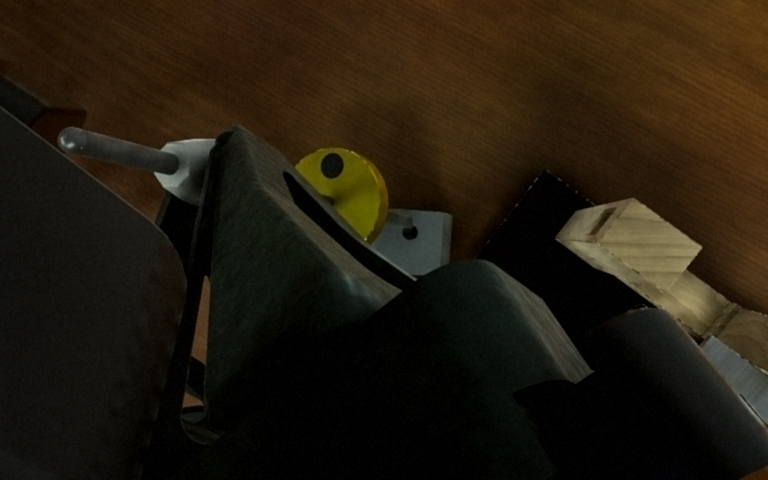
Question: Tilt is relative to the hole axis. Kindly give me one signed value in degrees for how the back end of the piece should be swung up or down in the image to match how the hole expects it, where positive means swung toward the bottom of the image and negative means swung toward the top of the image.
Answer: +4°
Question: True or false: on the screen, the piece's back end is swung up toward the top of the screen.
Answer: True
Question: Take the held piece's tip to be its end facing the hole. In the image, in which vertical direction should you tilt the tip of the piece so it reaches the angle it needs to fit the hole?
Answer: Up
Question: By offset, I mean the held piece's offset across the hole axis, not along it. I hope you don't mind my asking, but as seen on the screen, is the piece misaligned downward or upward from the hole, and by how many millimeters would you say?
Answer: Upward, 3 mm
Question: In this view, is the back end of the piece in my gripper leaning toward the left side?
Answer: Yes
